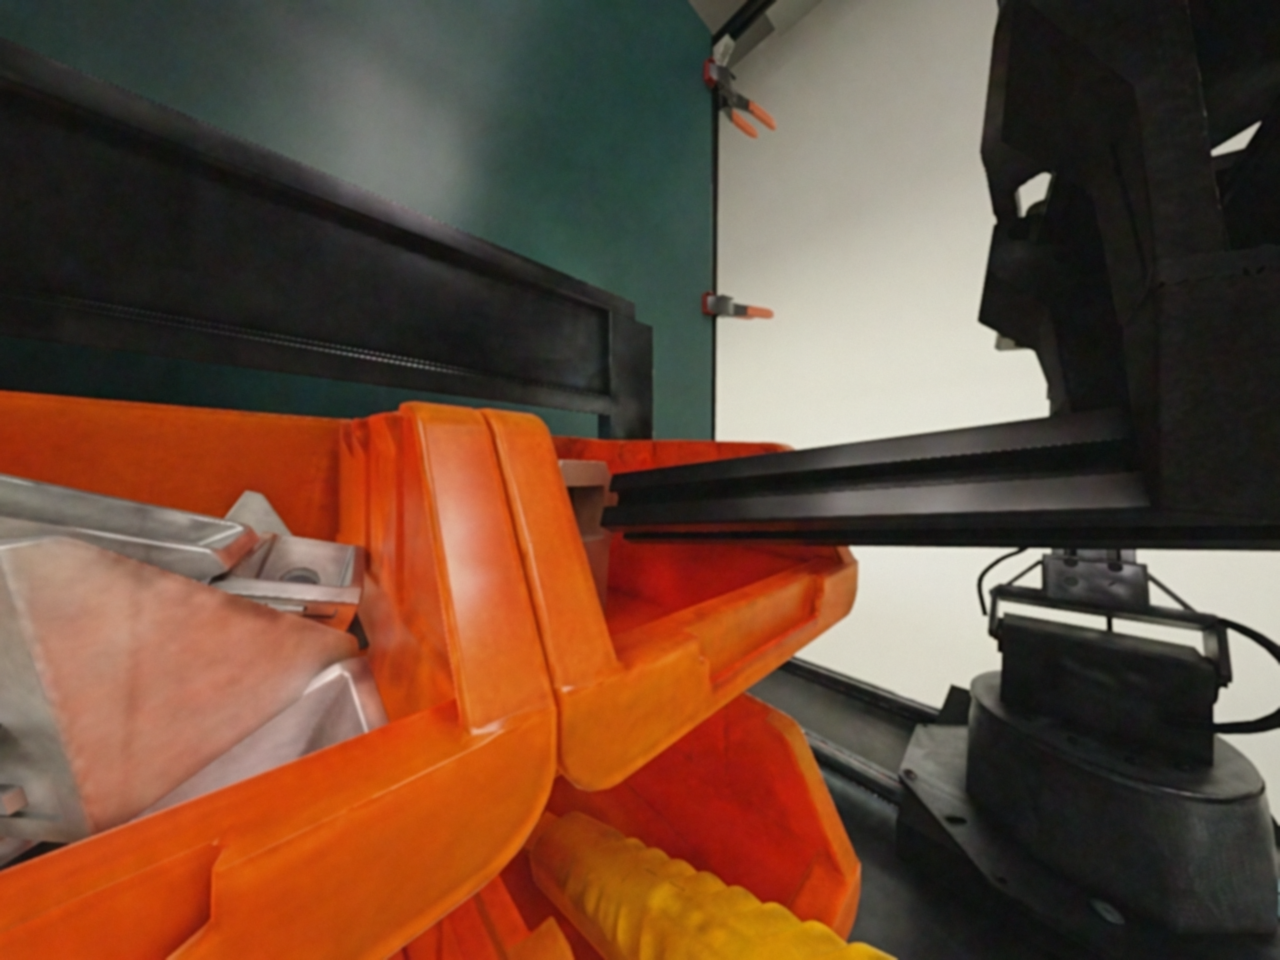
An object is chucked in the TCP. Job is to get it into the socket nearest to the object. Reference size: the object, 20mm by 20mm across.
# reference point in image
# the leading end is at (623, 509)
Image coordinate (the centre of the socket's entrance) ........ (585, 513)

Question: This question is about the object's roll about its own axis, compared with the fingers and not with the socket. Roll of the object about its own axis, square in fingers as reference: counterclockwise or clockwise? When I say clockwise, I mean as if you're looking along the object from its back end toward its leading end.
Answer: Clockwise
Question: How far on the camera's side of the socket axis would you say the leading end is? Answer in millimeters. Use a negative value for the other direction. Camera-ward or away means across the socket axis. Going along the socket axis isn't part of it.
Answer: -4
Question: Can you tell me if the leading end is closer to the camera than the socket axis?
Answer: No
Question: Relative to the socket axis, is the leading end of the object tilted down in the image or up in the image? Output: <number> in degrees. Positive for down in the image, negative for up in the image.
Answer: 6
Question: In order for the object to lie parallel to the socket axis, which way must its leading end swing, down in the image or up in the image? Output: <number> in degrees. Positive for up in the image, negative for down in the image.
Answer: 6
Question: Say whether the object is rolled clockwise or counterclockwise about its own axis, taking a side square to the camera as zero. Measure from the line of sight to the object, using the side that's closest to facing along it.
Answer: Clockwise
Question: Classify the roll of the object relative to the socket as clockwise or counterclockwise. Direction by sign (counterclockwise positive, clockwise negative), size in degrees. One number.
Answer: -27
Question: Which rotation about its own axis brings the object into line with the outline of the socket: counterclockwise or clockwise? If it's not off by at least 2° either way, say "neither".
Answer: Counterclockwise
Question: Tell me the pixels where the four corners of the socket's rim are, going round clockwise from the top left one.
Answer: (564, 486), (604, 485), (604, 538), (563, 545)
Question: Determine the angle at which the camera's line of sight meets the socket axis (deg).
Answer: 45°
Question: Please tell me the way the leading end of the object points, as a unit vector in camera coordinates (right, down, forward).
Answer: [-0.80, 0.09, 0.59]
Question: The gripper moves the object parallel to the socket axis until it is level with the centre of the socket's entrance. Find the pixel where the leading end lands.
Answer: (593, 507)
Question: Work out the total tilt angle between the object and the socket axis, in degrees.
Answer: 6°
